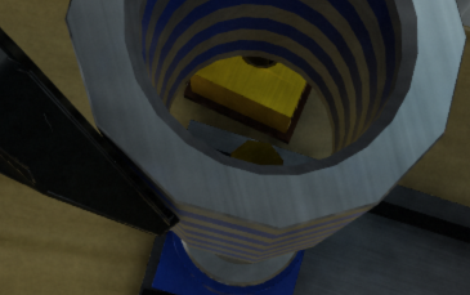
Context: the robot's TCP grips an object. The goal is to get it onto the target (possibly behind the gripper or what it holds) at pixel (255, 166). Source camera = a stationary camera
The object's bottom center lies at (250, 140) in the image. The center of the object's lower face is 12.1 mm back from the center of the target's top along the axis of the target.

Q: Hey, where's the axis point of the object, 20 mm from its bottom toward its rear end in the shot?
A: (258, 102)
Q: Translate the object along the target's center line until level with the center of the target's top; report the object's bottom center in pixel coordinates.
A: (247, 157)
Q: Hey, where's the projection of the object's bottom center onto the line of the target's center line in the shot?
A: (259, 151)
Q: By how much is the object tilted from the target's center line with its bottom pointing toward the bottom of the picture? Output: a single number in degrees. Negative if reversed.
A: 0
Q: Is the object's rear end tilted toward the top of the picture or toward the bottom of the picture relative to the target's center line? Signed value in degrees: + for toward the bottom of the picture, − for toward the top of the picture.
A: 0
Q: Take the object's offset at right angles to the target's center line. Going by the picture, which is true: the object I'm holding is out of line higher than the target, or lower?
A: higher
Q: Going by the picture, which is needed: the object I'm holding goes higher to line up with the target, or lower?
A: lower
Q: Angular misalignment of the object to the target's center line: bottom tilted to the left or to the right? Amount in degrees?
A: left, 1°
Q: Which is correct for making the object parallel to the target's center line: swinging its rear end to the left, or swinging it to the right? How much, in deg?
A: left, 1°
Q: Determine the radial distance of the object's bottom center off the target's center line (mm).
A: 2.7 mm
